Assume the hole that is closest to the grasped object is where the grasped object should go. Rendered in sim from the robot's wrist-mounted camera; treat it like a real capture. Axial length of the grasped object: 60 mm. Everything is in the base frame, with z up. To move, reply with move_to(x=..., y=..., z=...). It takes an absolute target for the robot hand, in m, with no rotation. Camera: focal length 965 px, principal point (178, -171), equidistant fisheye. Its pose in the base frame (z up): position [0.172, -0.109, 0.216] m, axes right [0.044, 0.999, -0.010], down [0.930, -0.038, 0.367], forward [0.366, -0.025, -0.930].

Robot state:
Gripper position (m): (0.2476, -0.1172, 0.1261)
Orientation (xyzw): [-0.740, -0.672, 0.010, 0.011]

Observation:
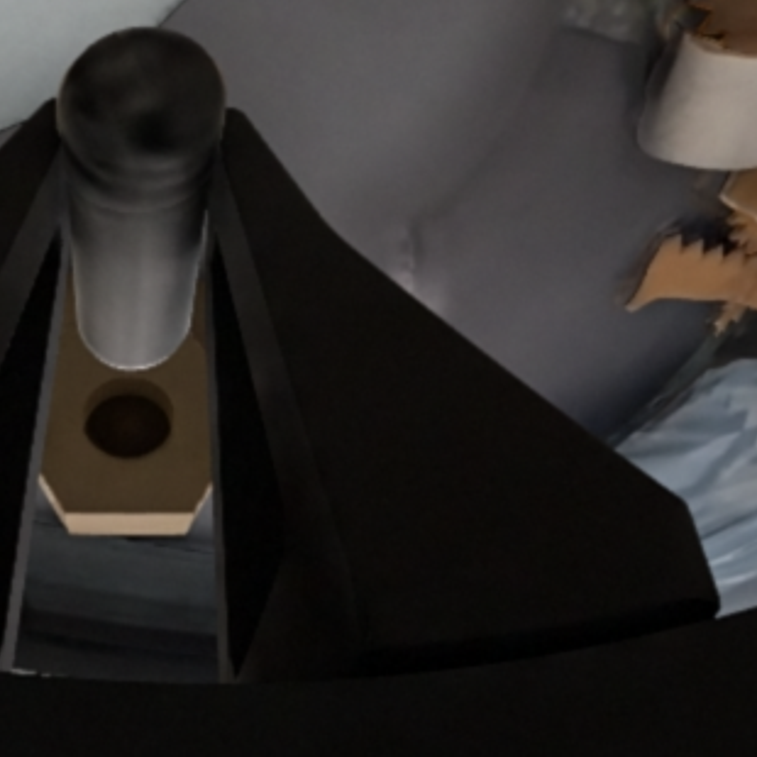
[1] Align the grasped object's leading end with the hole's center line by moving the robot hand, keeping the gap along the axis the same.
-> move_to(x=0.2462, y=-0.1169, z=0.1216)
